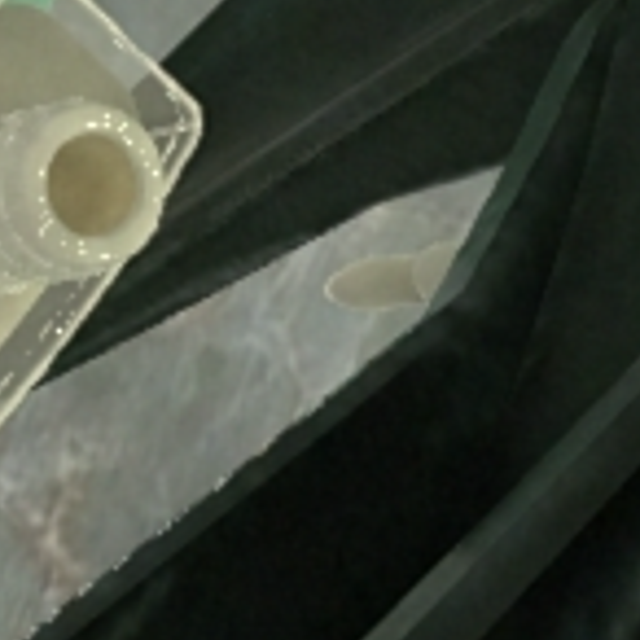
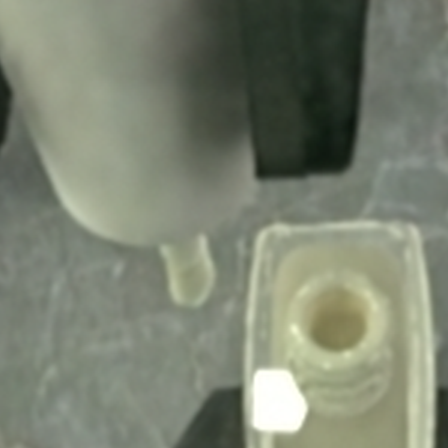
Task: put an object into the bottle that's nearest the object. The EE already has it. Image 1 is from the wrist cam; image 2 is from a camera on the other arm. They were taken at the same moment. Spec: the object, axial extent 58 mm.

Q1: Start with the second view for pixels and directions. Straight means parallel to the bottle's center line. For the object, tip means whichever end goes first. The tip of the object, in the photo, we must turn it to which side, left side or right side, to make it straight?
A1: right
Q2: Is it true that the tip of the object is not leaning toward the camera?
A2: No
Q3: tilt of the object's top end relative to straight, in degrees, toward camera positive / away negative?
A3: -3°
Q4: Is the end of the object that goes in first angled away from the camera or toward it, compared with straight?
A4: toward
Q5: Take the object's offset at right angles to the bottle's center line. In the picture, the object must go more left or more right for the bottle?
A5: More right
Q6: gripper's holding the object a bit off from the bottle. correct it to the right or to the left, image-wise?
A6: to the right
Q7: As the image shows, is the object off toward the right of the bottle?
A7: No
